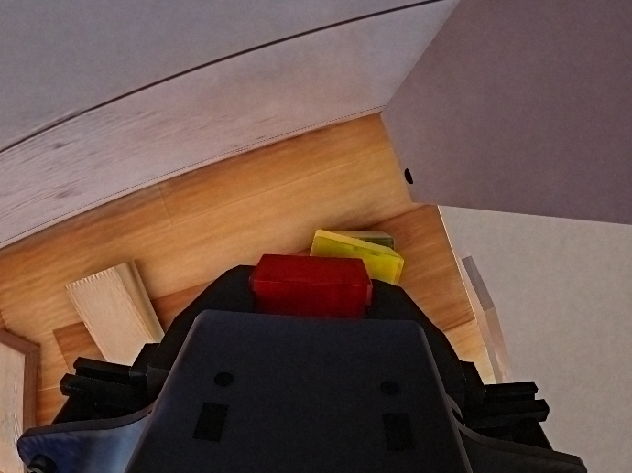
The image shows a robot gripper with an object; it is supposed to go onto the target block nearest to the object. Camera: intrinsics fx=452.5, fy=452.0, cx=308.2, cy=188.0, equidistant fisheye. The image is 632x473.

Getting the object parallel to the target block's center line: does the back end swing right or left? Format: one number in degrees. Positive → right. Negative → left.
-1
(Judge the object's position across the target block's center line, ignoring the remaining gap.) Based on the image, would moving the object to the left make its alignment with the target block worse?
Yes
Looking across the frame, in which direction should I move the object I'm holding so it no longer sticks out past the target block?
To the right.
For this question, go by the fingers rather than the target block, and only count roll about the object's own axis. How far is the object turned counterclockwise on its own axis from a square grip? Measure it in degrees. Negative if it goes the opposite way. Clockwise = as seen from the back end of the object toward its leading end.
0
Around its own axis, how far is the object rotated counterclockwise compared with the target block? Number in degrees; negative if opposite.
+12
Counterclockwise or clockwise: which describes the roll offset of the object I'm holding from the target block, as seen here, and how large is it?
Counterclockwise, 12°.
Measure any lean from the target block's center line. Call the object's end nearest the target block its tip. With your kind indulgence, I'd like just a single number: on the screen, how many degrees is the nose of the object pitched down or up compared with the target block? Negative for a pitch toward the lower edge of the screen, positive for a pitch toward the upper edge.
+5°
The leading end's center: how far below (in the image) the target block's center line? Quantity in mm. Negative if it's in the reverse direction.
+1.9
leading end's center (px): (310, 300)
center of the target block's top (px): (348, 292)
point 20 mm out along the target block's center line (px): (352, 308)
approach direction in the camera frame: [0.03, 0.01, 1.00]
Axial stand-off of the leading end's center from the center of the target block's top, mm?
Unclear from nearly end-on: roughly 0 to 14 mm. A side view would settle it.
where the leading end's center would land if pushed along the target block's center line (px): (310, 298)
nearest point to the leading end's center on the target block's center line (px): (349, 294)
